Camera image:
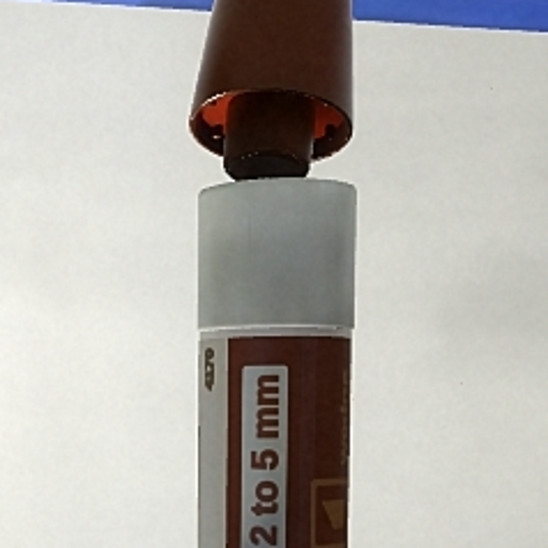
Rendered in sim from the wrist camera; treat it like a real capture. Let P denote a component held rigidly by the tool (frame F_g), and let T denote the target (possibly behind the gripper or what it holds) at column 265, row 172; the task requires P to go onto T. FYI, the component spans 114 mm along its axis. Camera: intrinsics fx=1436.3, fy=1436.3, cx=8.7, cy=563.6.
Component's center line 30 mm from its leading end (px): [273, 454]
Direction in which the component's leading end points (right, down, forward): [0.00, -0.99, -0.10]
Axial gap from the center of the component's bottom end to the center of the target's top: 3 mm
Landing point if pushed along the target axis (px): [279, 163]
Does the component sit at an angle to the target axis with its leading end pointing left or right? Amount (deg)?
Left, 5°
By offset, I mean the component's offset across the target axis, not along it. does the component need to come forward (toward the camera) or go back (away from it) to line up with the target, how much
back, 2 mm
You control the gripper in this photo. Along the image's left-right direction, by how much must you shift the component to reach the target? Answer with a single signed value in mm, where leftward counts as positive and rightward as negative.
+1 mm
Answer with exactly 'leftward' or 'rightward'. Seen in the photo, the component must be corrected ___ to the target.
leftward
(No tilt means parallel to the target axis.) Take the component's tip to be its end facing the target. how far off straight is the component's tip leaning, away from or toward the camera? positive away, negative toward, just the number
-17°
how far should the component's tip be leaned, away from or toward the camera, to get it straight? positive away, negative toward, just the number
+17°
